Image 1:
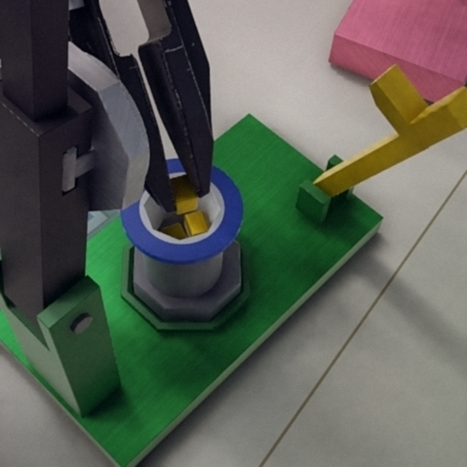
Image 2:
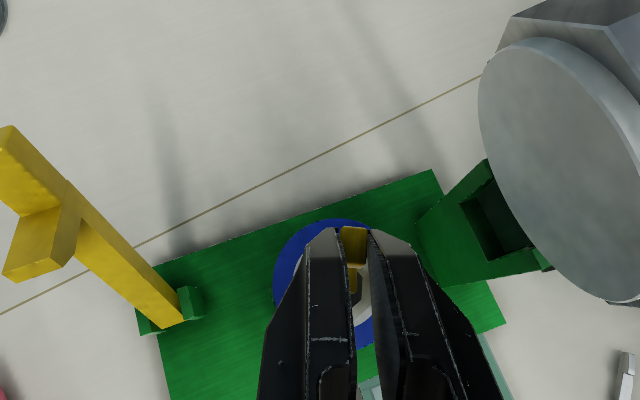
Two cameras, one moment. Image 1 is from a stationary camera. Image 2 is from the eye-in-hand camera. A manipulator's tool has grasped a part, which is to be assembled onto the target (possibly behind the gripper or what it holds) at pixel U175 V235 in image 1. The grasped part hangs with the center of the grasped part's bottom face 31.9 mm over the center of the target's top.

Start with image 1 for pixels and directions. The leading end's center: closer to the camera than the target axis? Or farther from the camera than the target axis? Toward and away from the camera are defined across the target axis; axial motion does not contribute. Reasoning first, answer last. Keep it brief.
Leading end at [182, 200], target at [175, 235]
Gap along the axis ≈ 31.9 mm
Pushed straight on, it lands at [182, 247]
Its miss has a component of 11.4 px closer to the camera
Scale that way ≈ 2.3 px/mm
Offset = 11.4 / 2.3 = 5.0 mm
So: Closer

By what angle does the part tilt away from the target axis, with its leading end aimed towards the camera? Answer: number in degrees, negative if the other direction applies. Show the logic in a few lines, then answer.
Leading end at [182, 200]
10 mm back along its center line: [181, 184]
If it were straight, that would be at [181, 184]
The difference has a component of 0.2 px closer to the camera
At about 2.51 px/mm, that's 0.2 / 2.51 = 0.1 mm
Its back end leans asin(0.1 / 10) = 1° that way, so its leading end points farther from the camera
So: -1

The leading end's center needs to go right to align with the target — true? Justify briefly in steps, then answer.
Leading end at [182, 200], target at [175, 235]
Gap along the axis ≈ 31.9 mm
Pushed straight on, it lands at [182, 247]
Its miss has a component of 7.1 px right
Scale that way ≈ 2.66 px/mm
Offset = 7.1 / 2.66 = 2.7 mm
So: No

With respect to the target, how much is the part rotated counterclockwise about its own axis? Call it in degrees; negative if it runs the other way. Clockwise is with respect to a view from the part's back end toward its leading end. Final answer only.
-6

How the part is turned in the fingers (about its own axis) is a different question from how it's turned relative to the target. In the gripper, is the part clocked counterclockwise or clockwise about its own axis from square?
Clockwise
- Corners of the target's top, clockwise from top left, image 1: [159, 228], [179, 220], [191, 243], [171, 251]
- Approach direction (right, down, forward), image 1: [-0.05, 0.51, 0.86]
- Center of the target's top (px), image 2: [346, 277]
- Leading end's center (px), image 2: [351, 249]
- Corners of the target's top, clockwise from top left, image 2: [336, 263], [357, 263], [357, 293], [336, 292]
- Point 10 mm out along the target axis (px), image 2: [348, 275]
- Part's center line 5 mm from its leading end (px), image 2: [352, 246]
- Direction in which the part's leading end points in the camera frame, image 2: [0.01, 0.30, 0.95]
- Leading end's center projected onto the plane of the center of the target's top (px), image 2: [345, 263]
